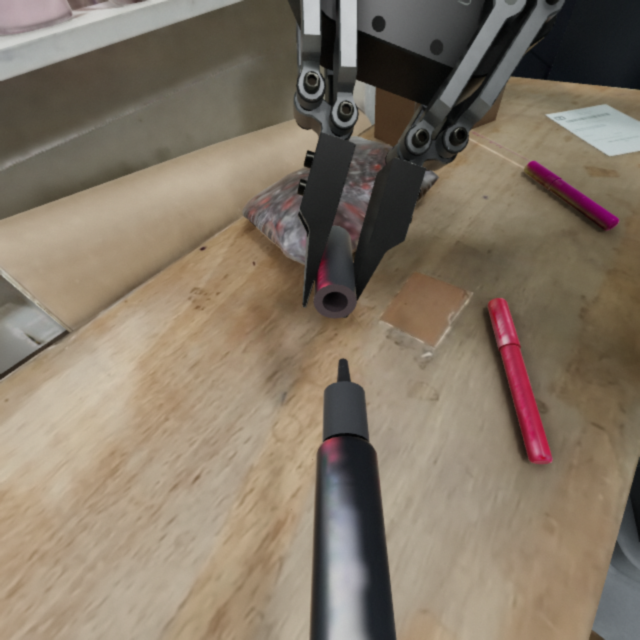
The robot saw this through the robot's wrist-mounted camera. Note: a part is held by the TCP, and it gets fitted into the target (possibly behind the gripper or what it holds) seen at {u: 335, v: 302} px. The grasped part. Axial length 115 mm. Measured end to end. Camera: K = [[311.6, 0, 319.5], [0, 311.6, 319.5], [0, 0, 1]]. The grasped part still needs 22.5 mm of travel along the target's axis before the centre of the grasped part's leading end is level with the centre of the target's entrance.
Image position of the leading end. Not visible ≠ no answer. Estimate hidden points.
[343, 360]
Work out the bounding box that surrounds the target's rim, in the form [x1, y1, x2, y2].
[322, 291, 347, 311]
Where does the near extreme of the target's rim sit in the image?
[334, 291]
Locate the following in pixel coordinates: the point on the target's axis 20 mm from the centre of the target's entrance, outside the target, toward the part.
[335, 342]
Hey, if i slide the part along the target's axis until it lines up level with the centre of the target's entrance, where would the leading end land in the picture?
[341, 314]
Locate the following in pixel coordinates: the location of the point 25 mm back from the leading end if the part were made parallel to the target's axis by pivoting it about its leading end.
[345, 436]
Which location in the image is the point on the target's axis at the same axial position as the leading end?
[335, 348]
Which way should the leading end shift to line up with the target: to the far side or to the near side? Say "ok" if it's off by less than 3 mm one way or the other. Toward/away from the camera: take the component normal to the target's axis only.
near side
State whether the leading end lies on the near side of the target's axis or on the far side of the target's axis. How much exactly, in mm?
6 mm to the far side
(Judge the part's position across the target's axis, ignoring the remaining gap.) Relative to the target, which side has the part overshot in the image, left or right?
Right
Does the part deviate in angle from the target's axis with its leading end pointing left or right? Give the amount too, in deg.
0°
